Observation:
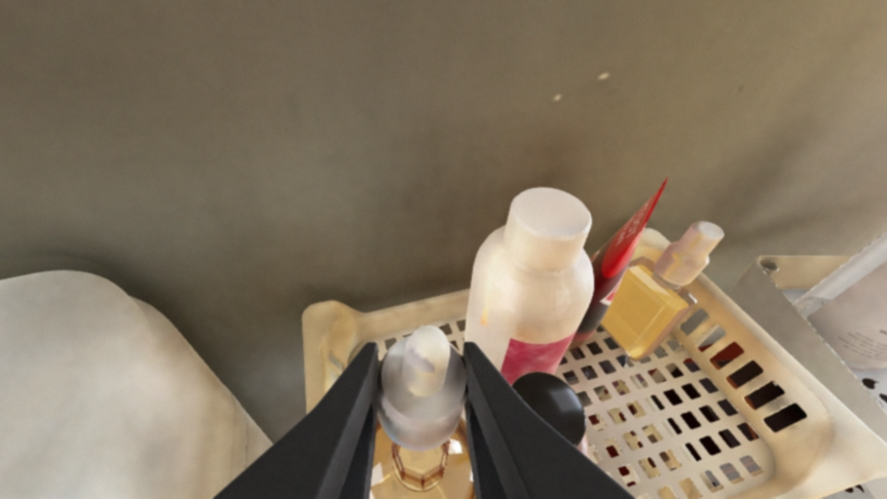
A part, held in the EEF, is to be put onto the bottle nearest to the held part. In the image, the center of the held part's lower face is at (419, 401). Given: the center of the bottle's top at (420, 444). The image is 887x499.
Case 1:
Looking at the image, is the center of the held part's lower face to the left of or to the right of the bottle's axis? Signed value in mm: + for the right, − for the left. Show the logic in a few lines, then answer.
Leading end at (419, 401), bottle at (420, 444)
Gap along the axis ≈ 32.2 mm
Pushed straight on, it lands at (419, 438)
Its miss has a component of 0.5 px to the left
Scale that way ≈ 2.92 px/mm
Offset = 0.5 / 2.92 = 0.2 mm
=> -0.2
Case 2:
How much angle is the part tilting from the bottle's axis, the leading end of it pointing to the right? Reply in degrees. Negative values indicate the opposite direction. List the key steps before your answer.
Leading end at (419, 401)
30 mm back along its center line: (419, 352)
If it were straight, that would be at (418, 350)
The difference has a component of 0.7 px to the right
At about 4.3 px/mm, that's 0.7 / 4.3 = 0.2 mm
Its upper end leans asin(0.2 / 30) = 0° that way
=> 0
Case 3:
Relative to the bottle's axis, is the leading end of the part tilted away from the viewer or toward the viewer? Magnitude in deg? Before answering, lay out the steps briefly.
Leading end at (419, 401)
30 mm back along its center line: (419, 352)
If it were straight, that would be at (418, 350)
The difference has a component of 1.3 px toward the viewer
At about 4.14 px/mm, that's 1.3 / 4.14 = 0.3 mm
Its upper end leans asin(0.3 / 30) = 1° that way, so its leading end points away from the viewer
=> away, 1°
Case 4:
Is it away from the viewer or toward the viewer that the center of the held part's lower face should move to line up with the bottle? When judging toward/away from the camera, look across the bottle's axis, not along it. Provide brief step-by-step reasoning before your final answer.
Leading end at (419, 401), bottle at (420, 444)
Gap along the axis ≈ 32.2 mm
Pushed straight on, it lands at (419, 438)
Its miss has a component of 5.6 px away from the viewer
Scale that way ≈ 3.34 px/mm
Offset = 5.6 / 3.34 = 1.7 mm
=> toward
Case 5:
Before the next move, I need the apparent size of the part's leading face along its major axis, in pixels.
92 px
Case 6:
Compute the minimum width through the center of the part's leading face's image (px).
85 px
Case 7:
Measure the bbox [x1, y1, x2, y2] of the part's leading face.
[376, 359, 461, 451]
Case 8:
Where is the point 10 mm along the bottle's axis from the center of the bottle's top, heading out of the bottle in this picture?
(420, 434)
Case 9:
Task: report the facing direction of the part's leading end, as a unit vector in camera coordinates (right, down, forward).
[0.02, 0.74, 0.67]
